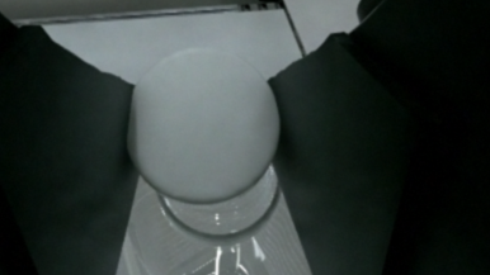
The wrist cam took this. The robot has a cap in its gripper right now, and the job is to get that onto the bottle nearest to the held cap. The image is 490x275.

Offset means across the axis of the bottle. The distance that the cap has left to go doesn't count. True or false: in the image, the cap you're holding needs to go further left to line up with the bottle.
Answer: False
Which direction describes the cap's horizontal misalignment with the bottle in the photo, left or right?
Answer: Left
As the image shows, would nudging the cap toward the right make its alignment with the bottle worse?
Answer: No
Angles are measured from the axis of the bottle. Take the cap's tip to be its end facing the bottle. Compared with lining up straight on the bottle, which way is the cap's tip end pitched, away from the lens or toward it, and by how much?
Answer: Away from the lens, 18°
